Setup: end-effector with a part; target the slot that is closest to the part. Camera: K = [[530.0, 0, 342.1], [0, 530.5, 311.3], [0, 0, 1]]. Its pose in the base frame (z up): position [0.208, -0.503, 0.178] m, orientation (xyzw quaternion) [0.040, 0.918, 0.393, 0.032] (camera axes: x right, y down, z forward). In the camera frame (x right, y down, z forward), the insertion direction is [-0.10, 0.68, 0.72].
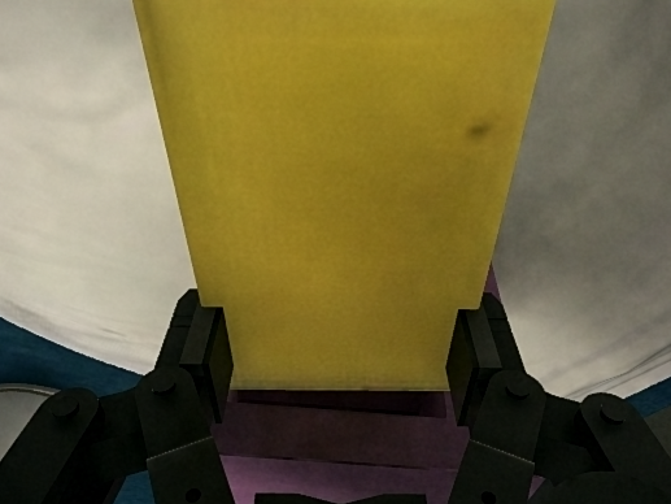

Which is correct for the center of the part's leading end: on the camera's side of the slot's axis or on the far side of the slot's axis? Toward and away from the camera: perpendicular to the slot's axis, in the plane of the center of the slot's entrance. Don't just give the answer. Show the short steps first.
Leading end at x=339, y=361, slot at x=336, y=376
Gap along the axis ≈ 13.4 mm
Pushed straight in, it lands at x=335, y=386
Its miss has a component of 9.6 px towards the camera
Scale that way ≈ 2.48 px/mm
Offset = 9.6 / 2.48 = 3.9 mm
So: camera's side

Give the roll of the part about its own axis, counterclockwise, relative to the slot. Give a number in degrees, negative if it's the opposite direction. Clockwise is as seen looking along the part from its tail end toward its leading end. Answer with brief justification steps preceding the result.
Across its leading end, its midline runs from x=225, y=360 to x=453, y=361
Matched to the slot, that would run from x=226, y=358 to x=453, y=364
So it's rolled about 2° counterclockwise
So: 2

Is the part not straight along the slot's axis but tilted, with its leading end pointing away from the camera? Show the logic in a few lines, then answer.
If it were straight, the part would be seen about 38° from end-on
It's seen about 42° from end-on
Its tail end leans 42 - 38 = 4° away from the camera, so its leading end points towards the camera
So: no

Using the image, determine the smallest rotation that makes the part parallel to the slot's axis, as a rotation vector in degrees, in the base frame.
[-4, 1, -5]

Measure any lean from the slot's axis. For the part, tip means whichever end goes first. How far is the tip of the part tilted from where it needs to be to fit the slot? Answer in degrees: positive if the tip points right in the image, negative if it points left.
+5°

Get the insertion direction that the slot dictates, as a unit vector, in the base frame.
[0.19, 0.98, 0.00]

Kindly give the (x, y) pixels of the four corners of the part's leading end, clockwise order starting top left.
x=231, y=333, x=447, y=334, x=459, y=392, x=219, y=391

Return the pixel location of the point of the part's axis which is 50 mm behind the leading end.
x=341, y=223

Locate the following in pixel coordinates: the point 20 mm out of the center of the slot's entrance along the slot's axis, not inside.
x=342, y=337

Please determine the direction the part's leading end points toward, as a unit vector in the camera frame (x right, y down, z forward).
[-0.01, 0.74, 0.68]

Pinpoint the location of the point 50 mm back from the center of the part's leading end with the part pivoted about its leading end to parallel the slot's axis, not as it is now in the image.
x=358, y=233
